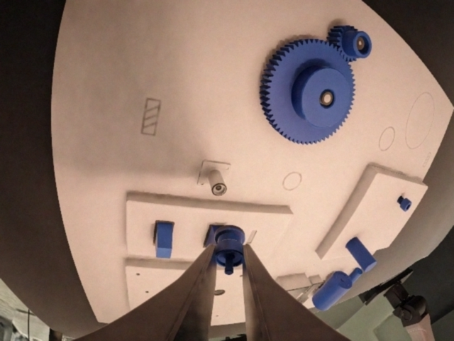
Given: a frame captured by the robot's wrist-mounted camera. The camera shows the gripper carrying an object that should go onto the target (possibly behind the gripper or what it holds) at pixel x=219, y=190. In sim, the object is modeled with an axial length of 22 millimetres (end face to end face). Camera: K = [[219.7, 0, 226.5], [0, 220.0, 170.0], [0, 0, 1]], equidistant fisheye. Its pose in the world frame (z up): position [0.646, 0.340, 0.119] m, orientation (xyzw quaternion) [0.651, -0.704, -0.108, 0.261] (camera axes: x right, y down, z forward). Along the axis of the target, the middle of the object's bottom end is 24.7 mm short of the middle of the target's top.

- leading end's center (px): (229, 235)
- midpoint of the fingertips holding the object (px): (227, 249)
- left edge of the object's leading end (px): (215, 237)
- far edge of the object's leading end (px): (233, 244)
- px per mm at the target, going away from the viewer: 1.5
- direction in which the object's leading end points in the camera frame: [0.03, -0.49, 0.87]
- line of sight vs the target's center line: 37°
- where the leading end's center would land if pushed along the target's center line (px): (219, 204)
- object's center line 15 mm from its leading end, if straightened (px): (237, 258)
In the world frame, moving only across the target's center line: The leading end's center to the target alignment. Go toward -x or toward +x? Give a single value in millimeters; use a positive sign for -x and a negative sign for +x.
-10
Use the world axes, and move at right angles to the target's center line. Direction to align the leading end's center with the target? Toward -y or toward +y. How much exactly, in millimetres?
0 mm
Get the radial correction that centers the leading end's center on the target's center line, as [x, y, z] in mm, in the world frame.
[9.8, -0.2, 0.0]
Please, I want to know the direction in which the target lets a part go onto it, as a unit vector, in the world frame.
[0.00, 0.00, -1.00]
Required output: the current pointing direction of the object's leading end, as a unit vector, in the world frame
[-0.02, -0.25, -0.97]
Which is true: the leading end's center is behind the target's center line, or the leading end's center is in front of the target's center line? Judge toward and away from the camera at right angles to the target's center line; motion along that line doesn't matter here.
behind
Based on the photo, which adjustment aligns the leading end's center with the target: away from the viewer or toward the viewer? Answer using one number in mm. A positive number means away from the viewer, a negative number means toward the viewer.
-9
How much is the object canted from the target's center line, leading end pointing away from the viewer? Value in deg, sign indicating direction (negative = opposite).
4
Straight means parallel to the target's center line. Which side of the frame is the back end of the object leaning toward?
Left
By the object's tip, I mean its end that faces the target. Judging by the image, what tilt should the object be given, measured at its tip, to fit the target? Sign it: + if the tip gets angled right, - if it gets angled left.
-14°
